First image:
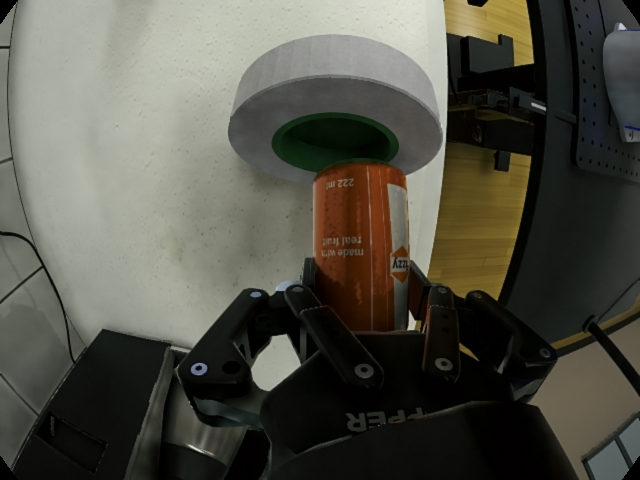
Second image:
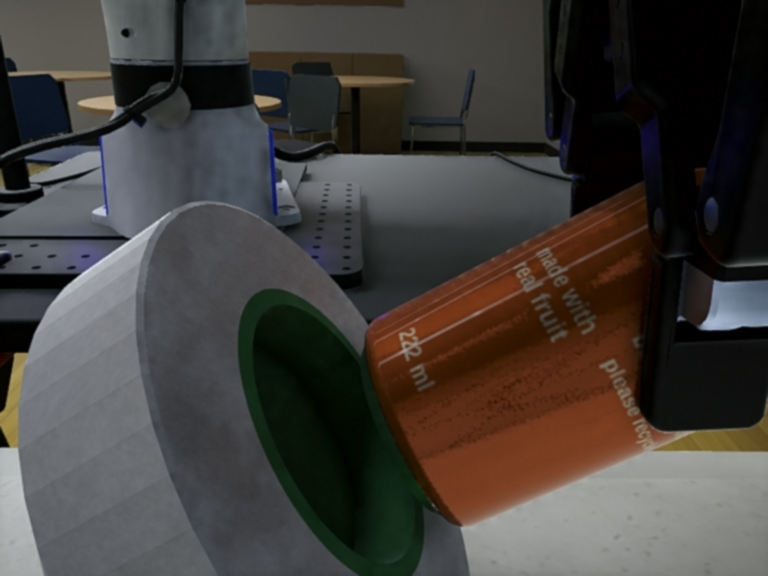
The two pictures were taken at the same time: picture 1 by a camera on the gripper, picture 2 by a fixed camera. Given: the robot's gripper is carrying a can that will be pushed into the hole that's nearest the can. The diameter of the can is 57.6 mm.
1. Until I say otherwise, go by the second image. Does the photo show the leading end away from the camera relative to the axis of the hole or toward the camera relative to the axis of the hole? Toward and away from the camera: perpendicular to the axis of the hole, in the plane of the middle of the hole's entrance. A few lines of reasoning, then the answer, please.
The second image: leading end at (403, 427), hole at (342, 423)
The first image: leading end at (359, 171), hole at (335, 149)
Let g be the gap along the axis, d the offset away from the second image's camera, and s the offset downward in the second image
s ≈ 7.7 mm
In the second image it looks 13.8 mm out along the axis: 0.92 g + 0.4 d - 0.01 s = 13.8
In the first image it looks 15.8 mm across the axis (right is positive): 0.85 d - 0.53 s = 15.8
Solving: g = 4.9 mm, d = 23.4 mm
So: away

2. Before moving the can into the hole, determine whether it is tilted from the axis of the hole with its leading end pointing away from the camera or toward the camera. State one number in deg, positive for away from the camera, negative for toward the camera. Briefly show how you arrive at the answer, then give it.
If it were straight, the can would be seen about 71° from end-on
It's seen about 75° from end-on
Its tail end leans 75 - 71 = 4° away from the camera, so its leading end points toward the camera
So: -4

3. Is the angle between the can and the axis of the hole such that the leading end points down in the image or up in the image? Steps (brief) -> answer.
Leading end at (403, 427)
50 mm back along its center line: (580, 344)
If it were straight, that would be at (576, 336)
The difference has a component of 8.4 px down in the image
At about 4.17 px/mm, that's 8.4 / 4.17 = 2.0 mm
Its tail end leans asin(2.0 / 50) = 2° that way, so its leading end points up in the image
So: up

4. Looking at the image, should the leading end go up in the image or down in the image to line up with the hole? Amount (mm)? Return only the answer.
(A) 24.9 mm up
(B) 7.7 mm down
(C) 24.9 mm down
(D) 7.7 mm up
D

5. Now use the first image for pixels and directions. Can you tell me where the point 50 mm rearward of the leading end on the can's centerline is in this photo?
(361, 251)

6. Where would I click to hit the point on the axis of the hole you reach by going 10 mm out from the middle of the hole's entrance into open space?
(334, 165)

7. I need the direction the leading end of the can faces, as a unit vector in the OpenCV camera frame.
[0.01, -1.00, 0.09]

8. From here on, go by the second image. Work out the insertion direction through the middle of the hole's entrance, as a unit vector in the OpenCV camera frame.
[-0.83, 0.49, 0.24]

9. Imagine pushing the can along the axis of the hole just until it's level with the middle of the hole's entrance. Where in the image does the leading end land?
(387, 435)

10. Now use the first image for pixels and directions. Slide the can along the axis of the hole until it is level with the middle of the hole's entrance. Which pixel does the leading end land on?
(359, 164)

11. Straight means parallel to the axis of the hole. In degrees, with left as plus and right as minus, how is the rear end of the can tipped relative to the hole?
-2°
